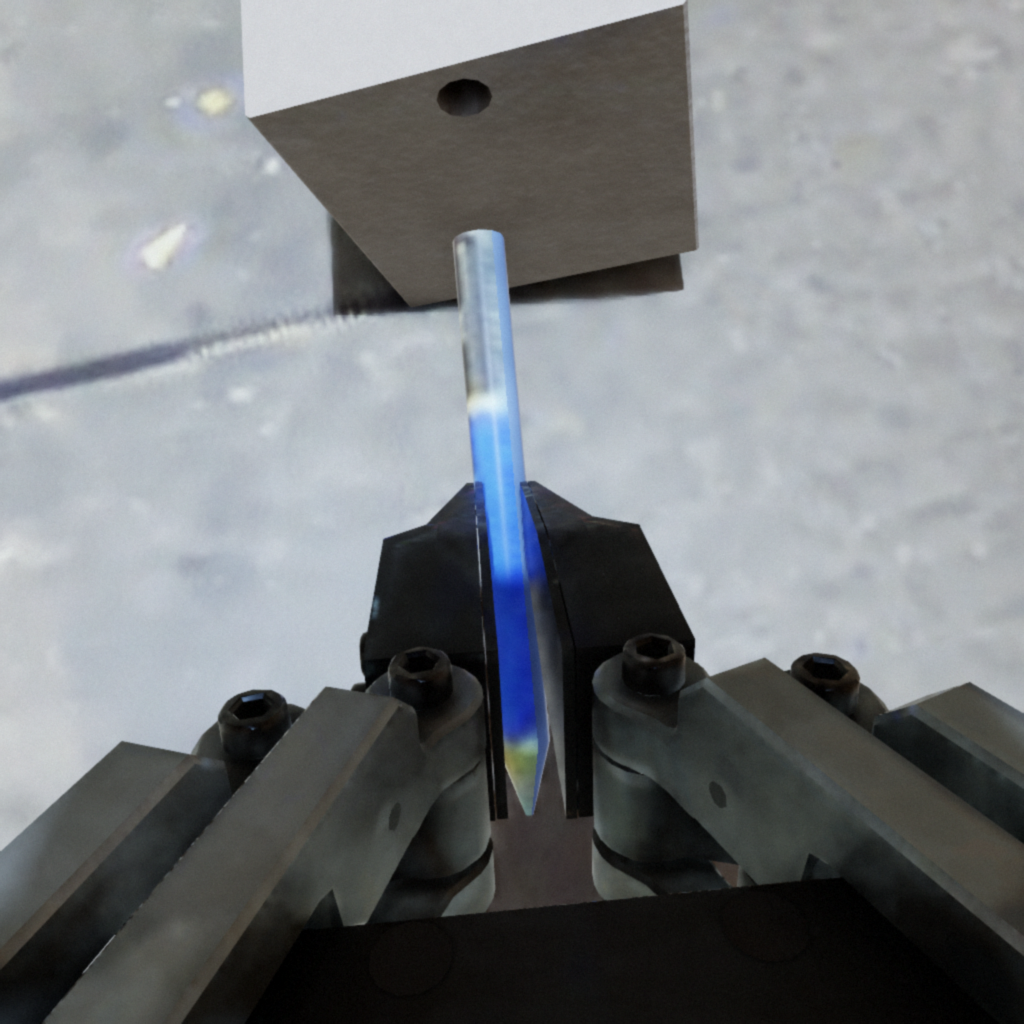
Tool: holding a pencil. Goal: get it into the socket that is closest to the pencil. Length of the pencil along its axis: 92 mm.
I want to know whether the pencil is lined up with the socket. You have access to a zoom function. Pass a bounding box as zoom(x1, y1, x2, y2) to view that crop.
zoom(220, 0, 710, 490)
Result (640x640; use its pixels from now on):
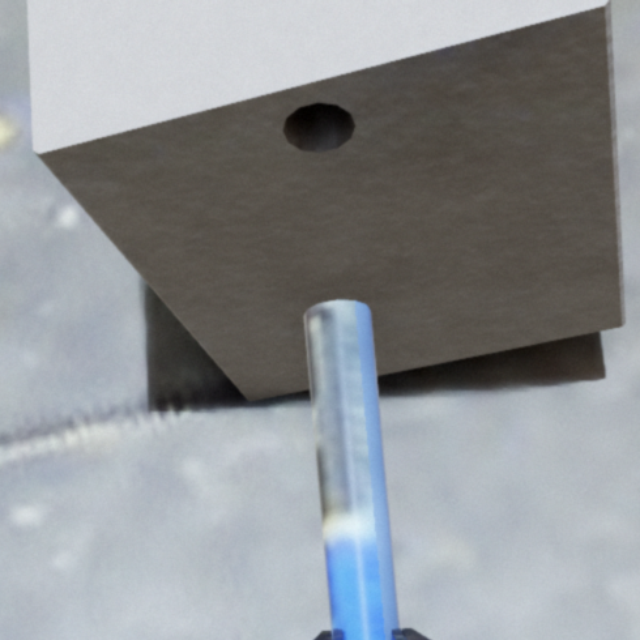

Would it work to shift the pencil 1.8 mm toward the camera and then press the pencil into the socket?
No. Swing the pencil's back end 8° toward the camera, pivoting on its leading end. Then make that move, and slide it straight in.
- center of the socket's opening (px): (319, 128)
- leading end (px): (337, 313)
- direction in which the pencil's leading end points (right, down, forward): [-0.09, -0.99, 0.07]
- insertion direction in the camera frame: [-0.10, -0.98, 0.20]
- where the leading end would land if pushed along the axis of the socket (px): (320, 137)
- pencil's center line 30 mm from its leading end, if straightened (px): (359, 543)
